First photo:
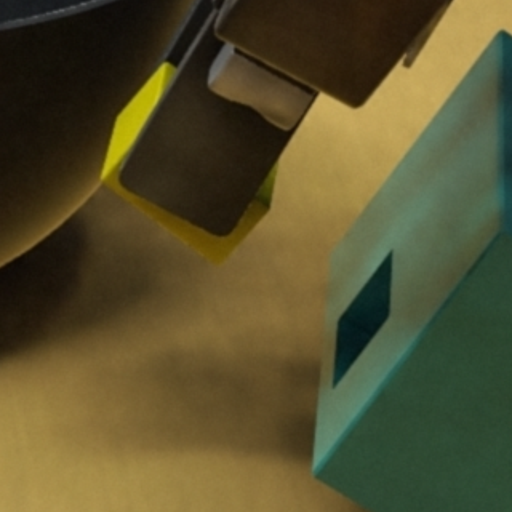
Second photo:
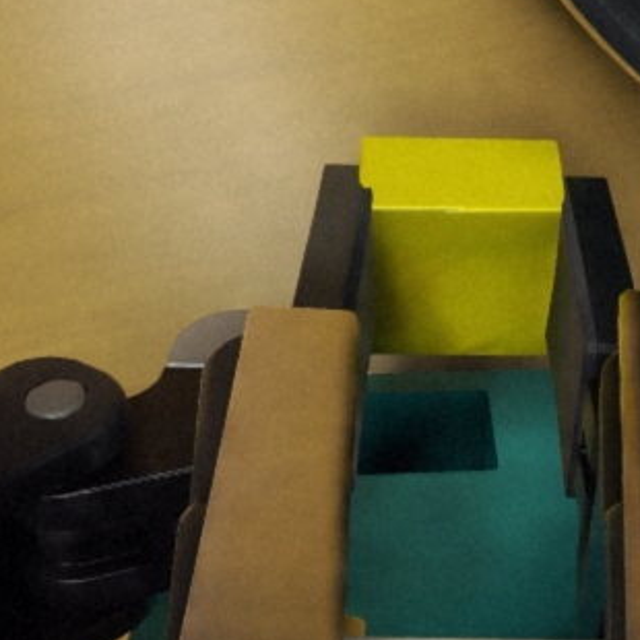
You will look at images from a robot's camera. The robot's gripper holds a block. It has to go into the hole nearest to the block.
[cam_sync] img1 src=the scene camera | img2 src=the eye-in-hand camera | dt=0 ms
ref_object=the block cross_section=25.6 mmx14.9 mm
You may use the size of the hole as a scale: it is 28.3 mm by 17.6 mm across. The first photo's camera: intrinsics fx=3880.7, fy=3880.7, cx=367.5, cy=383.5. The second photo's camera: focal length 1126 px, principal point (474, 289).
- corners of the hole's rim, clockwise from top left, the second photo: (315, 394), (487, 389), (498, 469), (313, 476)
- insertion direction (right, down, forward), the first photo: [0.83, 0.51, 0.24]
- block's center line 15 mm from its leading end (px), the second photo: (457, 238)
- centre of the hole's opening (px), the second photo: (404, 431)
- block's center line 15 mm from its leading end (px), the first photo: (183, 156)
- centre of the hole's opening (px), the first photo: (362, 318)
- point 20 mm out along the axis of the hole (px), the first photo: (268, 259)
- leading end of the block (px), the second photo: (453, 318)
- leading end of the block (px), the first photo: (251, 206)
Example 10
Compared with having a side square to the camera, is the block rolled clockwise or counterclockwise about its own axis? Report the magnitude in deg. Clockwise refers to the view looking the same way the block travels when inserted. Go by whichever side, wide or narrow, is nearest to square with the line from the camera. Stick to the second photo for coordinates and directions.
3 degrees counterclockwise
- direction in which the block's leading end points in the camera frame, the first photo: [0.78, 0.57, 0.26]
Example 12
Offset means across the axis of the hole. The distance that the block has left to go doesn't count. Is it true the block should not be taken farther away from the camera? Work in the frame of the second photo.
No
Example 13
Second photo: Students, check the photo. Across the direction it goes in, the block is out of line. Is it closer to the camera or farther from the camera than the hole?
Closer
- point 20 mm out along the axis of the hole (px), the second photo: (404, 336)
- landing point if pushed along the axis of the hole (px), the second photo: (448, 448)
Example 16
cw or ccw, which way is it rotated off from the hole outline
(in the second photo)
cw
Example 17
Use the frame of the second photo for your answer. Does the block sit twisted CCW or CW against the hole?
It sits twisted 3° CW.
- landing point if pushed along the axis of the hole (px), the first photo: (376, 285)
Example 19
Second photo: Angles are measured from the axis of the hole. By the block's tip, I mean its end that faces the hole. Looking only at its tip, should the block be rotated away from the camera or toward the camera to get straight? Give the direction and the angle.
Toward the camera, 4°
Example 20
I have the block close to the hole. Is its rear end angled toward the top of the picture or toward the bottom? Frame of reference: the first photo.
Top
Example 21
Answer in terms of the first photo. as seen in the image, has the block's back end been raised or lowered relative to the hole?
it's been raised.
